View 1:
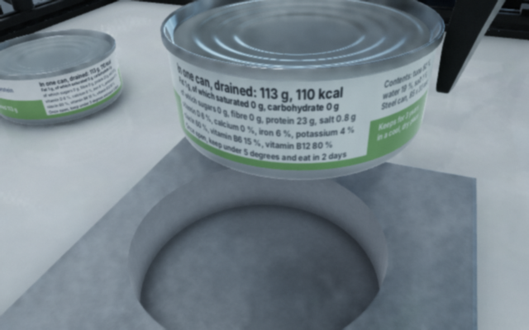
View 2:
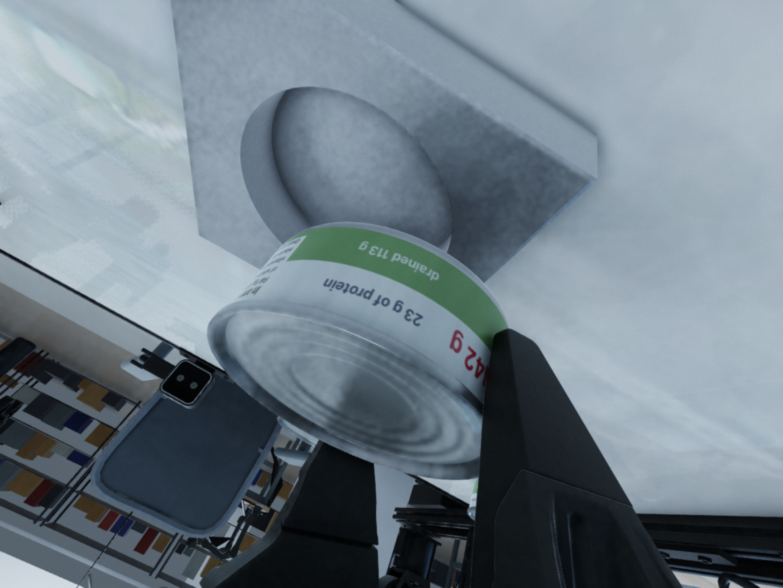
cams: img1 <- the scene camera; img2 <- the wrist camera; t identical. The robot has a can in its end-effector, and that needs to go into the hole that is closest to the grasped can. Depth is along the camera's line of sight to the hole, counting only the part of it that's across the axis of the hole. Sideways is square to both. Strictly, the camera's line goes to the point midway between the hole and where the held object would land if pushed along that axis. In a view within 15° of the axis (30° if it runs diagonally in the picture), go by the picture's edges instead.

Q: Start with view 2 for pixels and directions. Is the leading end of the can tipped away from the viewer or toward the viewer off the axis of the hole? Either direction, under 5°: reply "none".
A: none

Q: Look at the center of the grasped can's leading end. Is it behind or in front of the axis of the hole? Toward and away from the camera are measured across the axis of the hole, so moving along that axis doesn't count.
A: Behind

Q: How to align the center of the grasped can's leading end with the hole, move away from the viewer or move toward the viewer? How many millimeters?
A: Toward, 1.6 mm

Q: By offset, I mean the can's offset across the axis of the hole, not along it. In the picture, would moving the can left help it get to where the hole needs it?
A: Yes

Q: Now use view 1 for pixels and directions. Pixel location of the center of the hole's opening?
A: [257, 237]

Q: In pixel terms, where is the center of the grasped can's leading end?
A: [298, 115]

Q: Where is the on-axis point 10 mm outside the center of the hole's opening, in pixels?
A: [256, 215]

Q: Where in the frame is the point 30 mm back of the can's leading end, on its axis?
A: [299, 32]

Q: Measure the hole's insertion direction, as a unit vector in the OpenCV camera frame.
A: [0.03, 0.82, 0.57]

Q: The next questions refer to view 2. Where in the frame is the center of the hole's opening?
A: [341, 211]

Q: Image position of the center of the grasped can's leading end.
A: [387, 317]

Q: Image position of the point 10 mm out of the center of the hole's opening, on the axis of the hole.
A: [329, 227]

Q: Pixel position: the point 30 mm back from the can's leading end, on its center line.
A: [351, 395]

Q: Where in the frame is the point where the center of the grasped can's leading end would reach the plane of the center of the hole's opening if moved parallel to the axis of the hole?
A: [414, 260]

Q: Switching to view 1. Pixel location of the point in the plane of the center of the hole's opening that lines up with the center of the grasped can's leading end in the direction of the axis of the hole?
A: [296, 182]
